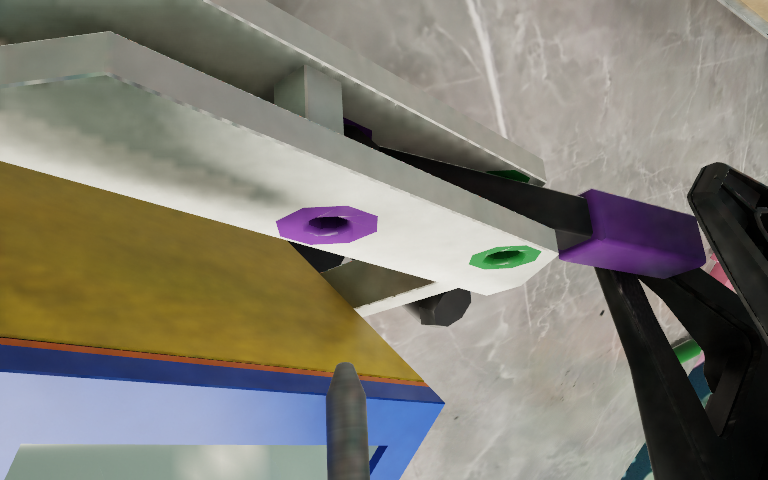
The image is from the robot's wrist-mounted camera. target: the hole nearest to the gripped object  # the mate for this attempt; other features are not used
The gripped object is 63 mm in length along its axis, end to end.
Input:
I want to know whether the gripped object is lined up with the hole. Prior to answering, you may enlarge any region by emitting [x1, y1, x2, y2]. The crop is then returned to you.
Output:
[150, 70, 560, 480]
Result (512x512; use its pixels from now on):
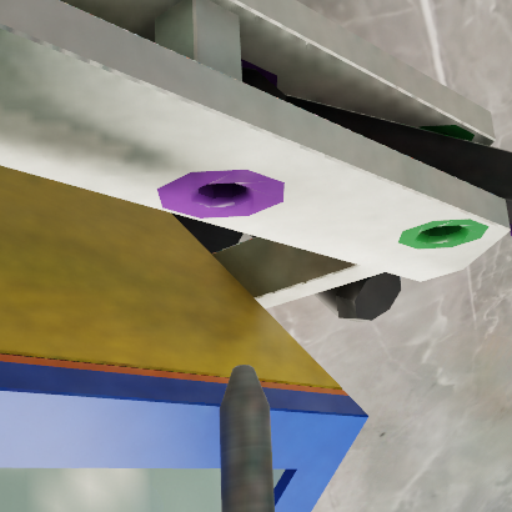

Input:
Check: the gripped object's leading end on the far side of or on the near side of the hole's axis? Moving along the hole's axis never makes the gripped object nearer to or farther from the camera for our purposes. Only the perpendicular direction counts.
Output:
Near side

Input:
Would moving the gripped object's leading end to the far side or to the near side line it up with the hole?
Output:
Far side

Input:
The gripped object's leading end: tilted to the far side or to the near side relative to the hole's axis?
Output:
Far side

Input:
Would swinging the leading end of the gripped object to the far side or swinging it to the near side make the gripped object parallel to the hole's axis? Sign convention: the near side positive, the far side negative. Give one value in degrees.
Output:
3.0

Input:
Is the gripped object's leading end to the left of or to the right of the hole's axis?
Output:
Right
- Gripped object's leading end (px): (243, 366)
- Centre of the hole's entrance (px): (222, 195)
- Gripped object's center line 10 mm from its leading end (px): (246, 451)
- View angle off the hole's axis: 67.9 deg
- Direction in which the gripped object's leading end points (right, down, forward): [-0.06, -0.91, 0.40]
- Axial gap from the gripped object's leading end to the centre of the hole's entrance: 24.7 mm
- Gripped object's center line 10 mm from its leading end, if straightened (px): (247, 452)
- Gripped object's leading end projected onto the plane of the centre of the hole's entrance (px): (234, 177)
